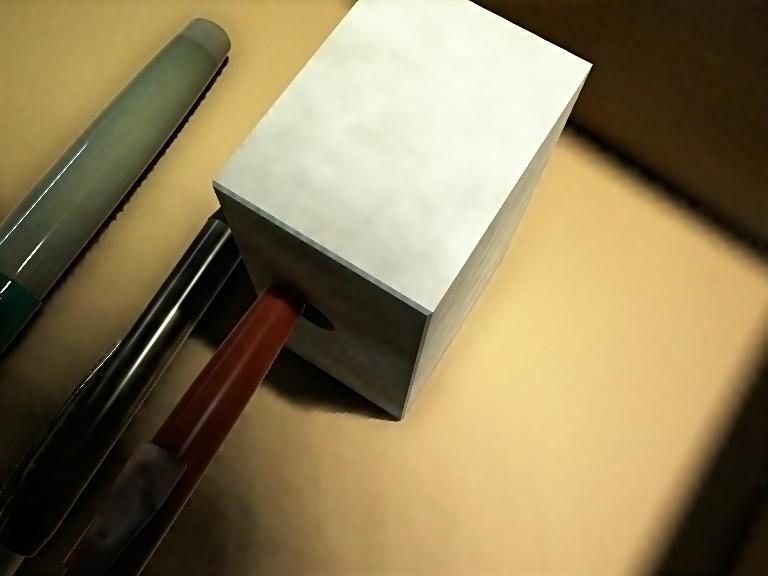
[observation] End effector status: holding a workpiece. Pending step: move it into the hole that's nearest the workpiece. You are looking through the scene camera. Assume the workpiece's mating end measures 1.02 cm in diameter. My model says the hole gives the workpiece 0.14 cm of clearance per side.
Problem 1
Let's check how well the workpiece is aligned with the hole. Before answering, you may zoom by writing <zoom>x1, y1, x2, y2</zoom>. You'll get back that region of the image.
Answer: <zoom>160, 200, 390, 430</zoom>
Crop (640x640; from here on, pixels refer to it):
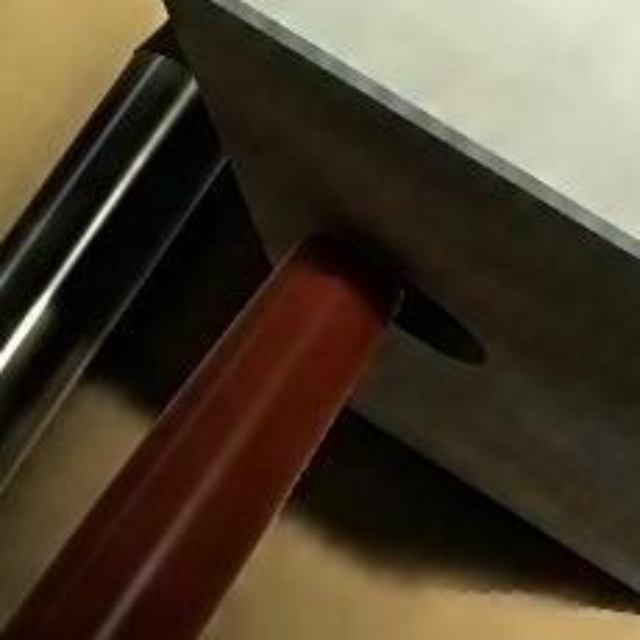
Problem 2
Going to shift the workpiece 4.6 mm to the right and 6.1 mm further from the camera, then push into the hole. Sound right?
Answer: Not yet. Tilt the workpiece's rear end 4° further from the camera, pivoting on its leading end. Then make that move, and guide it straight in.
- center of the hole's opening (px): (408, 309)
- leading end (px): (357, 262)
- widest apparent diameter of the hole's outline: 189 px
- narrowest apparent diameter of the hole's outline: 42 px
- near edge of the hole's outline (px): (422, 292)
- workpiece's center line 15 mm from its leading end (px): (228, 452)
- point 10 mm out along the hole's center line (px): (323, 428)
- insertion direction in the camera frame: [0.54, -0.79, 0.30]
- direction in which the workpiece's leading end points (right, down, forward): [0.49, -0.79, 0.37]
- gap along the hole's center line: 0.8 mm
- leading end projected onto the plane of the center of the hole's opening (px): (364, 252)
